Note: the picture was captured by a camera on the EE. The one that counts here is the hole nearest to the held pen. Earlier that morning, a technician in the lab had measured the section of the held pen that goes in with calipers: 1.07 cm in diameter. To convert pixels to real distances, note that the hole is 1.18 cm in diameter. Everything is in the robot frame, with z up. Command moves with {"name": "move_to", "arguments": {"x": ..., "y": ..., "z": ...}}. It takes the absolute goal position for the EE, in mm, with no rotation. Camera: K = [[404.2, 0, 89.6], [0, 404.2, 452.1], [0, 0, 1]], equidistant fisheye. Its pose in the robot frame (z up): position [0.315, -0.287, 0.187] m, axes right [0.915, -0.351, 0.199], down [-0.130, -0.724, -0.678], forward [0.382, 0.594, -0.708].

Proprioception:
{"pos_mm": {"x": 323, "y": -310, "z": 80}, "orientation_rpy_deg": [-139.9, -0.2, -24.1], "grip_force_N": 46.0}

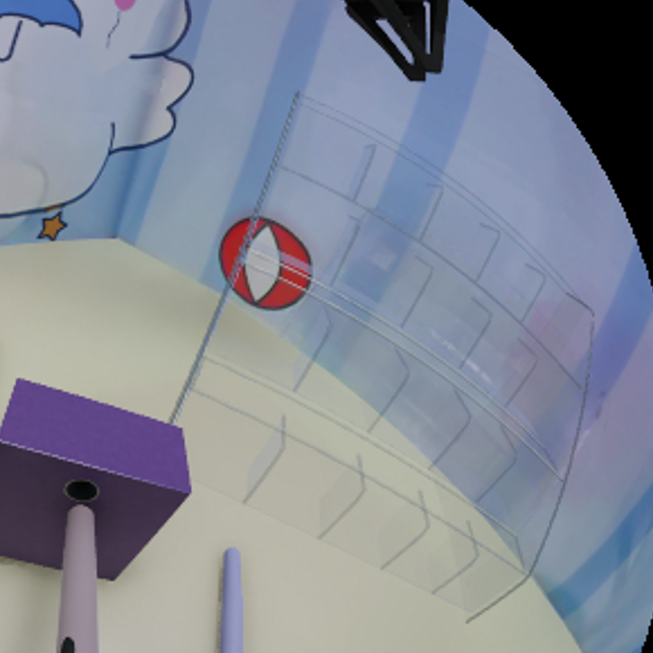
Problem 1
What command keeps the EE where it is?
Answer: {"name": "move_to", "arguments": {"x": 323, "y": -310, "z": 80}}
